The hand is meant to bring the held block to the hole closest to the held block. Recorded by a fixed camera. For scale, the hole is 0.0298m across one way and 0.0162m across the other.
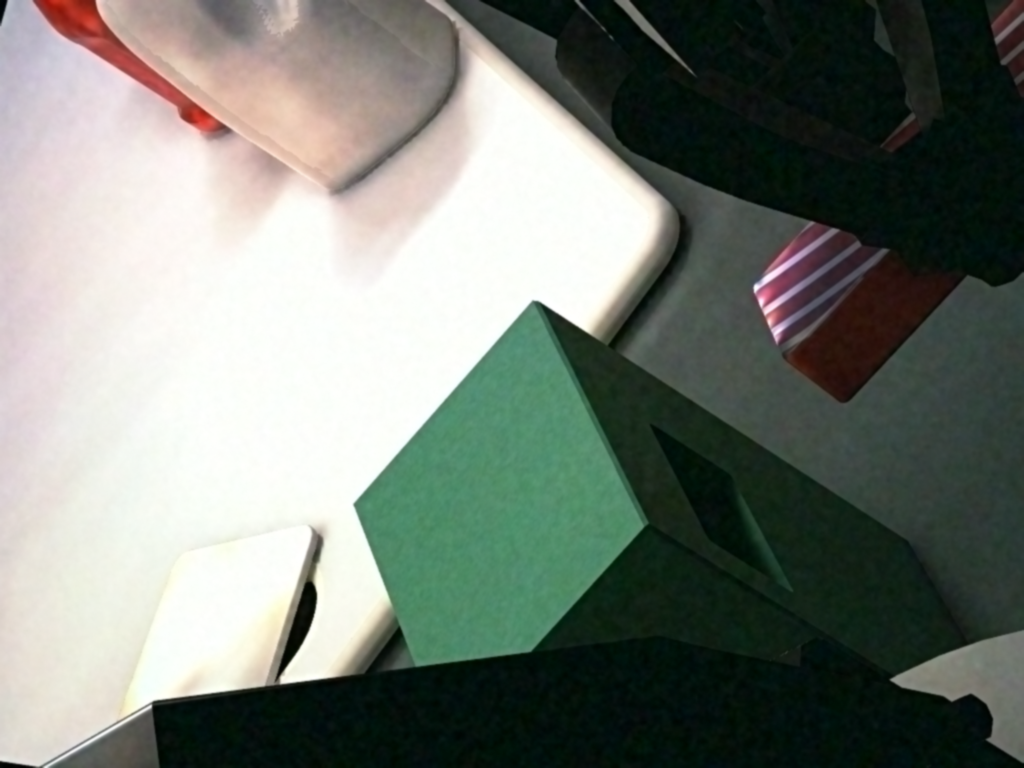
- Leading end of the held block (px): [796, 346]
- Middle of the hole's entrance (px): [720, 506]
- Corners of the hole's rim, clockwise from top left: [647, 421], [730, 474], [794, 593], [709, 540]
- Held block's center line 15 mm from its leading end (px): [870, 266]
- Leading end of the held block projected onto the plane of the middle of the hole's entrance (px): [692, 460]

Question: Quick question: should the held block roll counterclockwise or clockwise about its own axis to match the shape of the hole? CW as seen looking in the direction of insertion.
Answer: Counterclockwise

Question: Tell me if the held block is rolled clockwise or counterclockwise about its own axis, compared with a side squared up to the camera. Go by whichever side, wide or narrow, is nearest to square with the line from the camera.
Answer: Counterclockwise

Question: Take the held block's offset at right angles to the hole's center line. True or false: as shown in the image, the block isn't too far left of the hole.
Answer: False

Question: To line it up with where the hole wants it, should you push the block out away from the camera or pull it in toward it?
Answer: Pull in

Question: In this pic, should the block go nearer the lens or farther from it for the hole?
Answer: Nearer

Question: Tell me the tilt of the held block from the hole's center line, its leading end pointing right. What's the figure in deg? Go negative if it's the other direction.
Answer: -1

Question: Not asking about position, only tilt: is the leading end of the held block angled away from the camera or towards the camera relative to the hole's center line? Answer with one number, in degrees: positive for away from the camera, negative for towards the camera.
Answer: -1
